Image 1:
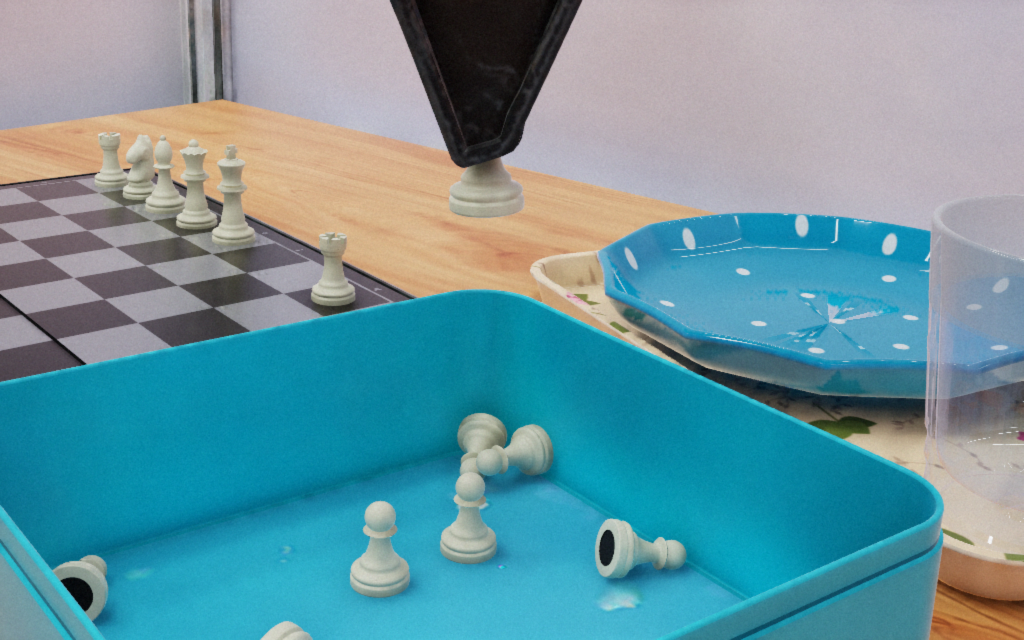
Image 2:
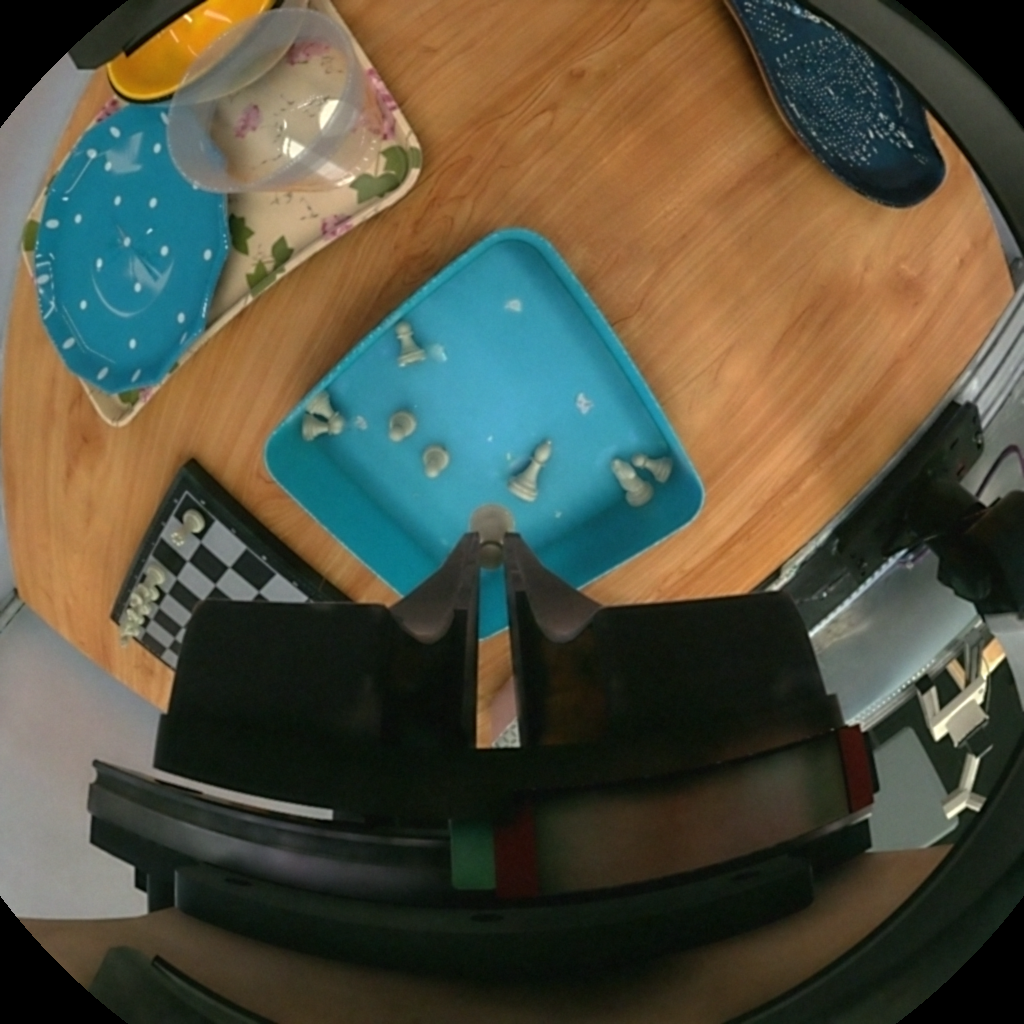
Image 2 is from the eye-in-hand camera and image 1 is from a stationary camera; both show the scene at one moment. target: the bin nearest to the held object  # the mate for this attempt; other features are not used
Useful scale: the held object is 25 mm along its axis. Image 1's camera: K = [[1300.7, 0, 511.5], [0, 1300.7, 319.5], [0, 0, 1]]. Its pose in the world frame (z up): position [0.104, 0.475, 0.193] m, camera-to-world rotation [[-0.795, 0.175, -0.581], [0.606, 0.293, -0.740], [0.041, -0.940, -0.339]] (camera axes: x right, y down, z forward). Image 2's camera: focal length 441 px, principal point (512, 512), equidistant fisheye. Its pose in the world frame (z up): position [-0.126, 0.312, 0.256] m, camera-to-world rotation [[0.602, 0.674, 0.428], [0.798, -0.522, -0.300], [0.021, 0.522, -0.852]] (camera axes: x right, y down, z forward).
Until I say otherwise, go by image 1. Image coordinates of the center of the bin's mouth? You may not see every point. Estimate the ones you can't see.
(419, 448)
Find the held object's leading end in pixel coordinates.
(486, 208)
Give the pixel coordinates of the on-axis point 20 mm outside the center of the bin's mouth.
(420, 369)
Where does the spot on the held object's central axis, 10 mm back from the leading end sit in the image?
(485, 163)
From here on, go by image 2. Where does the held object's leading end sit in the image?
(492, 521)
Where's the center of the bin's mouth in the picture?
(486, 480)
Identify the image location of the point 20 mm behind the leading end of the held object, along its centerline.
(490, 557)
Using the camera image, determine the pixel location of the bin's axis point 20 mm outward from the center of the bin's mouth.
(485, 500)
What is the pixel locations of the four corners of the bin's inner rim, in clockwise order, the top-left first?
(254, 457), (523, 215), (712, 507), (466, 648)
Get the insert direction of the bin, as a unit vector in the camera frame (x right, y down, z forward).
[-0.02, -0.52, 0.85]
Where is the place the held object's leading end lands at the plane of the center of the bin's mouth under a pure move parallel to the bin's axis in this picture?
(494, 454)
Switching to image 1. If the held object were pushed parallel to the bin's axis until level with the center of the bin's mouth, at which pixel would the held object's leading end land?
(478, 458)
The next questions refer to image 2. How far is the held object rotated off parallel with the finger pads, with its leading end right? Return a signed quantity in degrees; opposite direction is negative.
2
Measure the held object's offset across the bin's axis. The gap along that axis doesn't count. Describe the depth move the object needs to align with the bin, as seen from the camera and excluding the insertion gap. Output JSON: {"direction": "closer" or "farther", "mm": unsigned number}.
{"direction": "farther", "mm": 14.2}
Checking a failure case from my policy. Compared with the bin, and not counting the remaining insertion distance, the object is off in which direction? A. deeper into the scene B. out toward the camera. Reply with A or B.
B
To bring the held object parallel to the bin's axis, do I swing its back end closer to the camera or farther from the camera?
closer
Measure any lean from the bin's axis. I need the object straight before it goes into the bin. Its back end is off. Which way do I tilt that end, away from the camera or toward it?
Toward the camera.
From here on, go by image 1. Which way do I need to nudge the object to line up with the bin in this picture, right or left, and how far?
Left, 13.8 mm
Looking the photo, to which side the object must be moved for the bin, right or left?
Left
